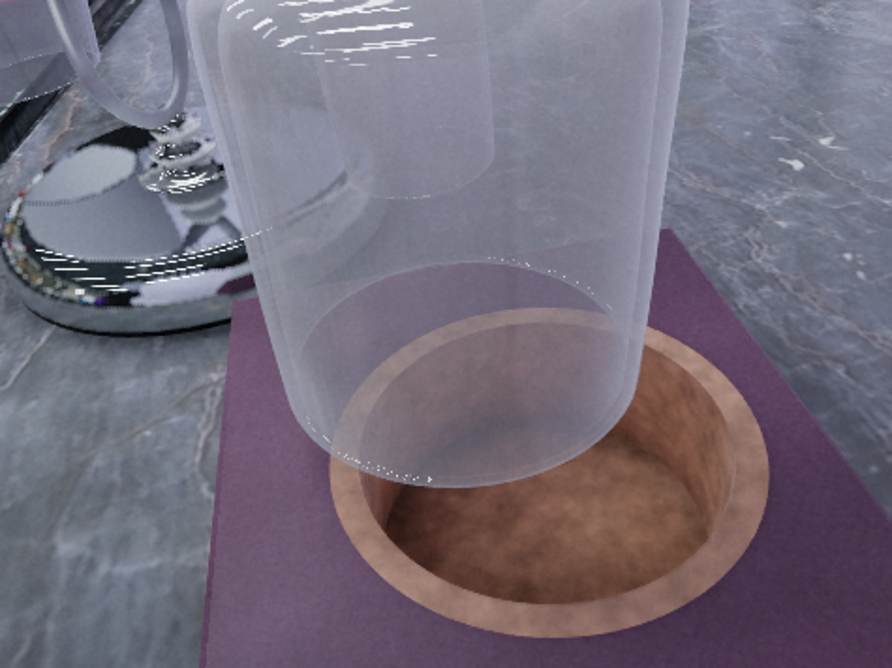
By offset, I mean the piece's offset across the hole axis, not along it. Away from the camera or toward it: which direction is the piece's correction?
Toward the camera.

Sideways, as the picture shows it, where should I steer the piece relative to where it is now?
Further right

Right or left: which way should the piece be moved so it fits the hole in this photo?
right

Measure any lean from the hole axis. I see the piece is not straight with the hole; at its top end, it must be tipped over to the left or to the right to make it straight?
It must be tipped to the left.
